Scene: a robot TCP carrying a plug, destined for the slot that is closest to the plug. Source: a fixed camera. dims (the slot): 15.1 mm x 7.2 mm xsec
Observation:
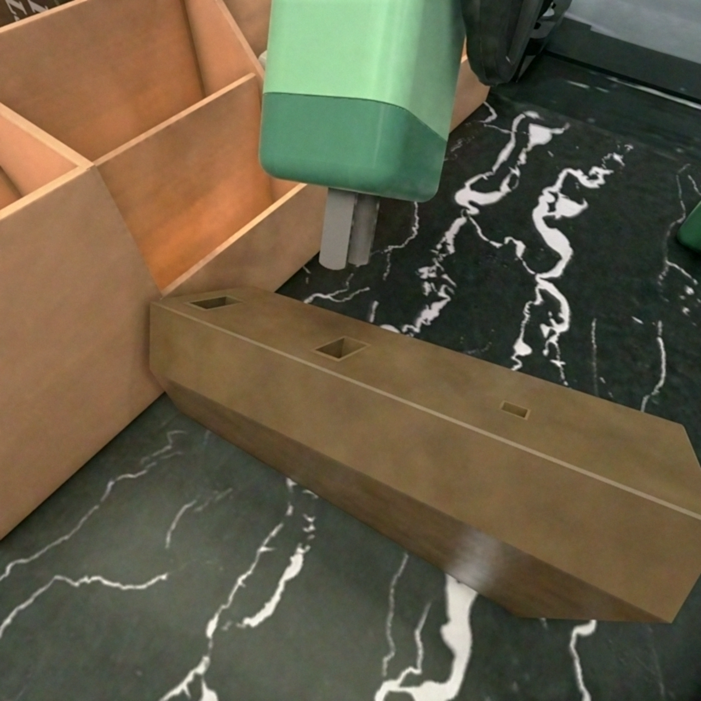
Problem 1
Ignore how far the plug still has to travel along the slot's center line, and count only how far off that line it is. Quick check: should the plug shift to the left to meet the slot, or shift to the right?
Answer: It should shift to the right.
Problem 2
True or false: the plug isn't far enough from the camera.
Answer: True
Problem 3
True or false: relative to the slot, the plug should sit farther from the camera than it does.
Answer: True
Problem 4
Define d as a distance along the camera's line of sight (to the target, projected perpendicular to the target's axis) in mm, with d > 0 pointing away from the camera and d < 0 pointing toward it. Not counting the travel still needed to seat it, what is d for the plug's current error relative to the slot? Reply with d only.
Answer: -8.3
